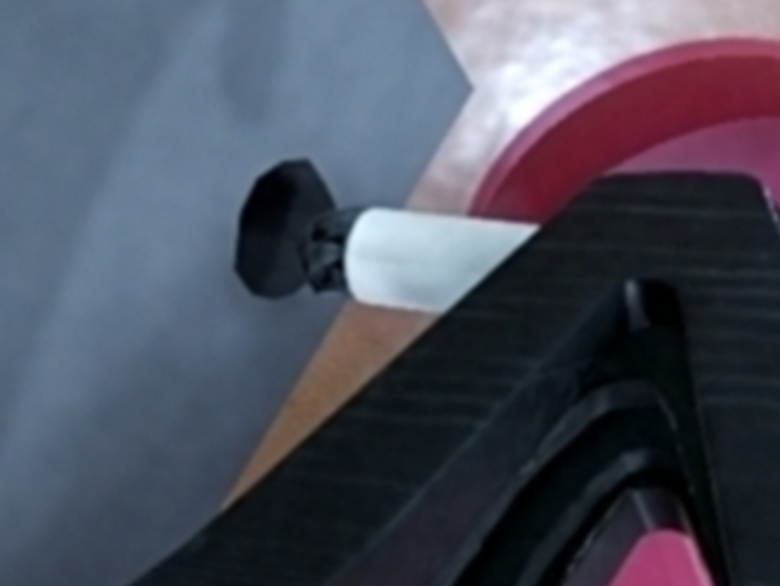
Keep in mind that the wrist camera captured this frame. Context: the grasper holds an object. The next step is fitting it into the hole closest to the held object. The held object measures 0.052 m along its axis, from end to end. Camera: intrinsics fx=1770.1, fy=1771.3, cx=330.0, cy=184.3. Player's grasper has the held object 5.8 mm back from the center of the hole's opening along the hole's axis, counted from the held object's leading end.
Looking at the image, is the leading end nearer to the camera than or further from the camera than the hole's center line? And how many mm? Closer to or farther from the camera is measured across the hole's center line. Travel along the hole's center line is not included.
5 mm nearer
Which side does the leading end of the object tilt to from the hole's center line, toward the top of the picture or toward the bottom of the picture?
down
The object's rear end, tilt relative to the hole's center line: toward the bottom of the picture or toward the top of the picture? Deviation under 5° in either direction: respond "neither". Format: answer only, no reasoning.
up
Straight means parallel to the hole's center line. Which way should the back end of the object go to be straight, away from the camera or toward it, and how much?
Toward the camera, 10 degrees.
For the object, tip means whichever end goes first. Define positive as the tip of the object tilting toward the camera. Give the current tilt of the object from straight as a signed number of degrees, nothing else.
10
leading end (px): (299, 244)
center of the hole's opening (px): (286, 233)
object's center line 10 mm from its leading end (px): (425, 259)
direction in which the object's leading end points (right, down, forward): [-0.88, -0.09, 0.47]
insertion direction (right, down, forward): [-0.76, -0.17, 0.63]
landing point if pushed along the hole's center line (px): (241, 229)
